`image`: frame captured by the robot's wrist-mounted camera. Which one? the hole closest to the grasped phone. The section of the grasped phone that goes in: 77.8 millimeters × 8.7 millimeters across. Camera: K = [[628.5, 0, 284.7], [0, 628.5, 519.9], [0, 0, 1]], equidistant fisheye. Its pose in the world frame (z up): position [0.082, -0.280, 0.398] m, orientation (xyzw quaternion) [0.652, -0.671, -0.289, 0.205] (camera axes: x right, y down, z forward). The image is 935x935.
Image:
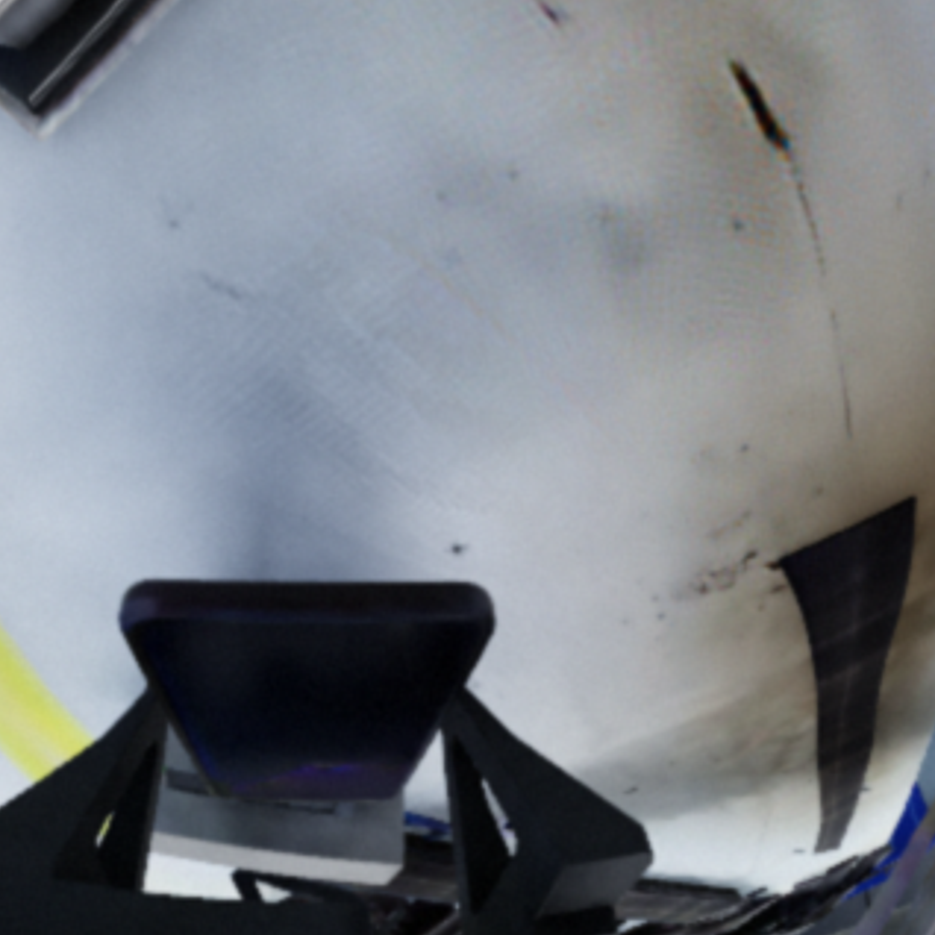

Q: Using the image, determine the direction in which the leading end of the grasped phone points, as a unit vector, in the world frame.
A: [-0.98, 0.06, -0.19]

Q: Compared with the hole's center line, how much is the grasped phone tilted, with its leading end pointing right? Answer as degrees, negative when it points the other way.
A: 6

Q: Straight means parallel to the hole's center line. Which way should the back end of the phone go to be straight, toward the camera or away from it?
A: Away from the camera, by 12°.

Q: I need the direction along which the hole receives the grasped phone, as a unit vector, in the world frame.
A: [-0.98, 0.20, 0.00]

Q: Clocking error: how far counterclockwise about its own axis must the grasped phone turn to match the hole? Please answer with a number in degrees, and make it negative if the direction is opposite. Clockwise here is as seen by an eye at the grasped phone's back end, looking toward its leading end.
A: -5

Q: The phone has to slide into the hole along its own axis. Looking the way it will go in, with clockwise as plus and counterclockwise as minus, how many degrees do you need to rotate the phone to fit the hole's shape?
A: +5°
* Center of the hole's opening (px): [252, 792]
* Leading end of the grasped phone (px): [304, 793]
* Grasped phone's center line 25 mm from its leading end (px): [304, 778]
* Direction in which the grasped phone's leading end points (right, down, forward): [0.02, 0.62, 0.79]
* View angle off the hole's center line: 24°

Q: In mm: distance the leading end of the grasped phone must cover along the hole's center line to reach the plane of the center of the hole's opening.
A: Unclear at this size: about 6 to 35 mm. A closer look would settle it.
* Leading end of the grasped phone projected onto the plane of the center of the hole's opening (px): [300, 802]
